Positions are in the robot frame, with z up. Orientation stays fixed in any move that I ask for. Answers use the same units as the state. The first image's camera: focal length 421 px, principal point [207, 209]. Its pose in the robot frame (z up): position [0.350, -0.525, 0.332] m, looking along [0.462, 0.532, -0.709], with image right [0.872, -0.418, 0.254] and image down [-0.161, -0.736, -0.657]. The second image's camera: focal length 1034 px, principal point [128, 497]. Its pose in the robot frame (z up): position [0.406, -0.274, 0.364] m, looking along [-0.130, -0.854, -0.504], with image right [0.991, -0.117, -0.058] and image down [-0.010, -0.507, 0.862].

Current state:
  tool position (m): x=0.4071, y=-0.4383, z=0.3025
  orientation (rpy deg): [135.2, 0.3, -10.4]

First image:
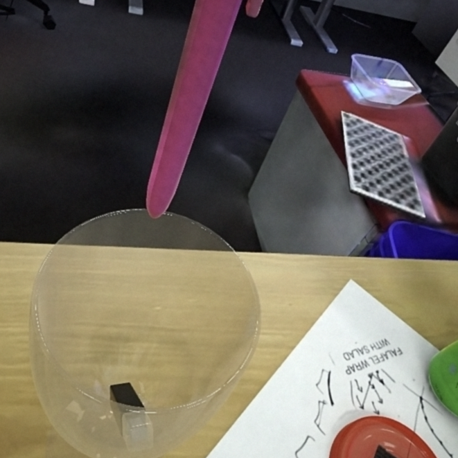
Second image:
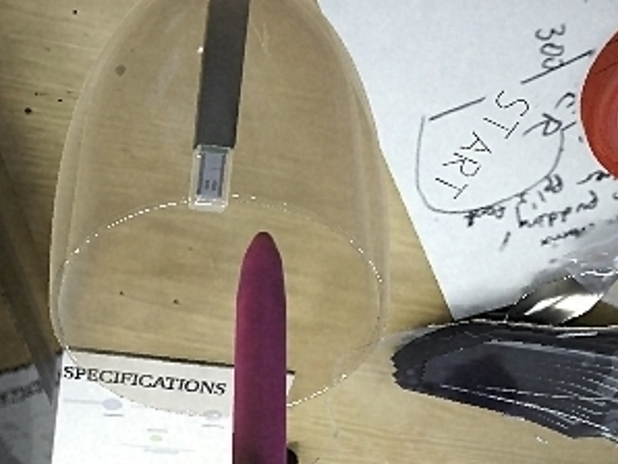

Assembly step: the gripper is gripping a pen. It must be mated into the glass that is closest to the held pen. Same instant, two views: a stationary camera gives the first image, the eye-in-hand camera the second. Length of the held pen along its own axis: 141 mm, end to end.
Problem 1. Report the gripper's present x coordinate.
0.4071
